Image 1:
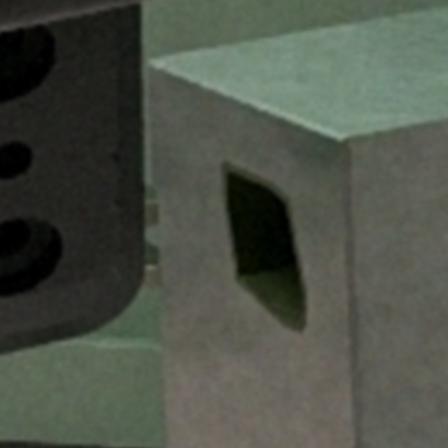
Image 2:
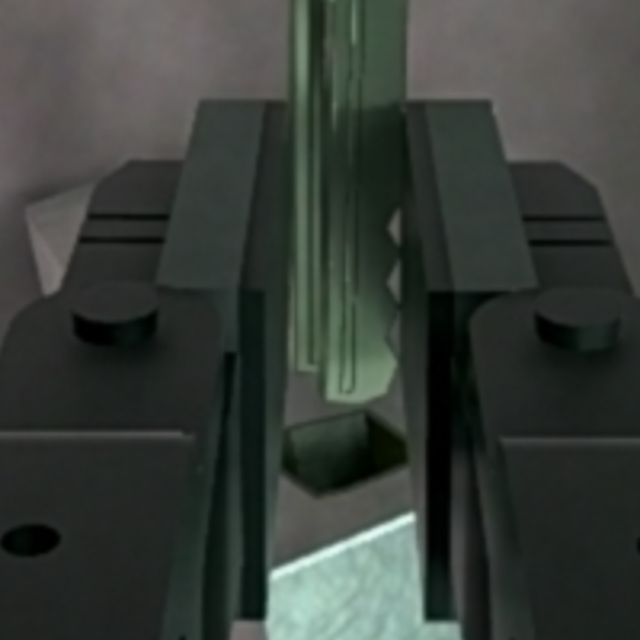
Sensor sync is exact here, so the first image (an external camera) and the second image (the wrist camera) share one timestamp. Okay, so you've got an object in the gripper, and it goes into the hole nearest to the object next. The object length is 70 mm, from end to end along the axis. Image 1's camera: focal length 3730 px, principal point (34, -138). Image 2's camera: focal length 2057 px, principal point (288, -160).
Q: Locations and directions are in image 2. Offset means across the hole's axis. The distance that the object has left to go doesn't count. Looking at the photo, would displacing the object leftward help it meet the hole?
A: Yes
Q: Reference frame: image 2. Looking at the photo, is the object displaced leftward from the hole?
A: No
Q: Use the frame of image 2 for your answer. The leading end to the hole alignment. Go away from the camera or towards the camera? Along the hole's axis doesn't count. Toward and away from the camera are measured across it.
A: away
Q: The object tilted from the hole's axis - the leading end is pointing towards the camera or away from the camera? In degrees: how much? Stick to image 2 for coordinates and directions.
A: away, 1°
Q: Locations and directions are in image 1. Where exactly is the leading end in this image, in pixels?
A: (159, 231)
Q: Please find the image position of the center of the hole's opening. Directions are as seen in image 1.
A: (264, 247)
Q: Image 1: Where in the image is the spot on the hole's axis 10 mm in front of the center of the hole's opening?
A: (140, 272)
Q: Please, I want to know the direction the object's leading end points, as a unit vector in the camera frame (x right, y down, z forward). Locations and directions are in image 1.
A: [0.95, -0.04, 0.31]
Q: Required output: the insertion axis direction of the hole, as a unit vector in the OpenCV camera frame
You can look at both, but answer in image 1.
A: [0.90, -0.13, 0.42]
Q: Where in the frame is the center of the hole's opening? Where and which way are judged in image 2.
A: (337, 450)
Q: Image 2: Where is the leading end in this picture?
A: (338, 385)
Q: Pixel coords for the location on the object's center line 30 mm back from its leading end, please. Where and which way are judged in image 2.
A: (343, 57)
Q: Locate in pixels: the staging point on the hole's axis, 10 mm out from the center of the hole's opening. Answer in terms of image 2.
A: (320, 351)
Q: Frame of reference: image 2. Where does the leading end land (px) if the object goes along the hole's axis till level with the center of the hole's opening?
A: (352, 467)
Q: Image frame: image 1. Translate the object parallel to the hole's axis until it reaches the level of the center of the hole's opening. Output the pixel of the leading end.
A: (261, 211)
